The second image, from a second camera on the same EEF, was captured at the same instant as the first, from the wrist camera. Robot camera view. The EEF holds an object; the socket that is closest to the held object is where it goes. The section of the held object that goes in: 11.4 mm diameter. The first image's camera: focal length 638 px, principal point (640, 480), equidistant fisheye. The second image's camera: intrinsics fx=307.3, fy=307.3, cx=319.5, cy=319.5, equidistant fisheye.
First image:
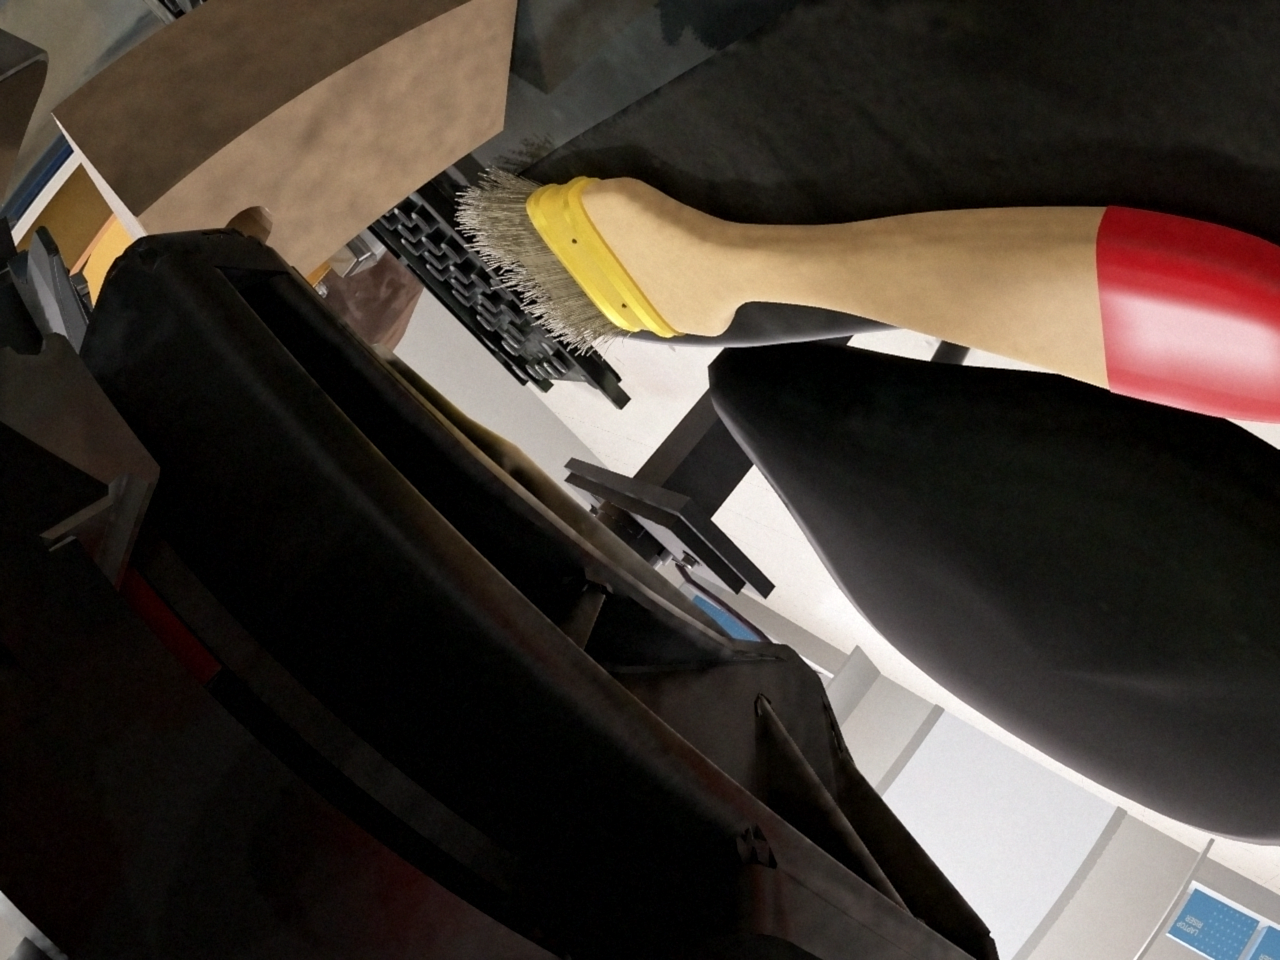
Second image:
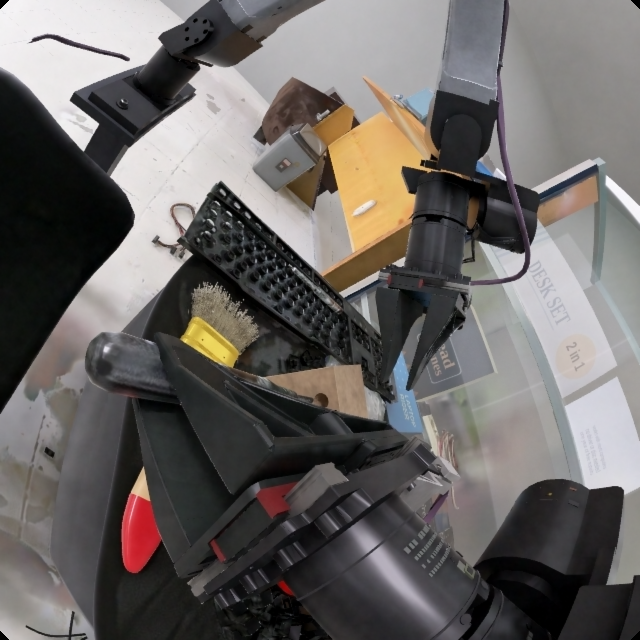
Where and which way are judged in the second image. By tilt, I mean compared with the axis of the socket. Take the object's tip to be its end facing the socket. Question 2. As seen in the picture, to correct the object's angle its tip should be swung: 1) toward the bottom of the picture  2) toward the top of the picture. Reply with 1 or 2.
2

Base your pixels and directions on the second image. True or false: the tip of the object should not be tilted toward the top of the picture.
False

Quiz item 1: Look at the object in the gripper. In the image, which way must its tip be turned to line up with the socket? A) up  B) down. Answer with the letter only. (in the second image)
A

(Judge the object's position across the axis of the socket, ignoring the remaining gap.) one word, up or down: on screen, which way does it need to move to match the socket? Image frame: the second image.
down
